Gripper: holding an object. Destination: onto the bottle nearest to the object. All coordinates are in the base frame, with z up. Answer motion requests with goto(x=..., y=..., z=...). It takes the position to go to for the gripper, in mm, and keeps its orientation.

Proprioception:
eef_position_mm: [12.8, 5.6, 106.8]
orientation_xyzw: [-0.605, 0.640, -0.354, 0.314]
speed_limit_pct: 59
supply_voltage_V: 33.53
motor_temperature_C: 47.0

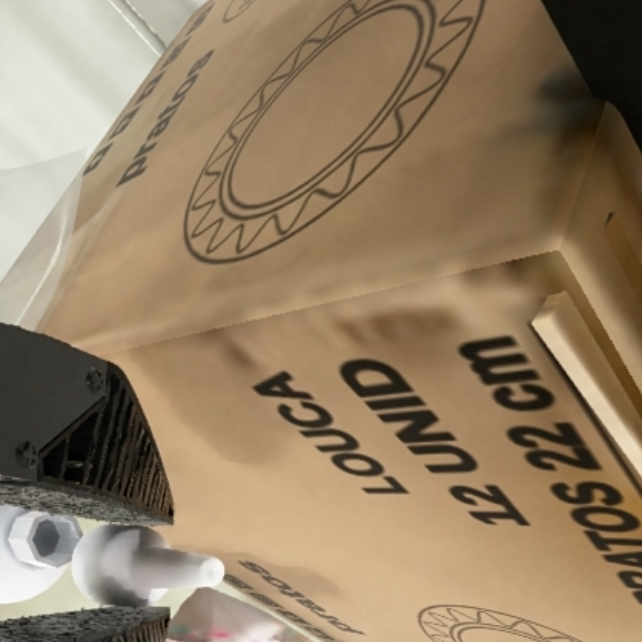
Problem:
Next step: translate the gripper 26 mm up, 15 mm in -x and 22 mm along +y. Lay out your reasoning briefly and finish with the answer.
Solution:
Now at [12.8, 5.6, 106.8]
Move by [-15.0, 22.0, 26.0]
x: 12.8 - 15.0 = -2.2
y: 5.6 + 22.0 = 27.6
z: 106.8 + 26.0 = 132.8
Answer: goto(x=-2.2, y=27.6, z=132.8)
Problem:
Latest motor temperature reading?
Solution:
47.0 C
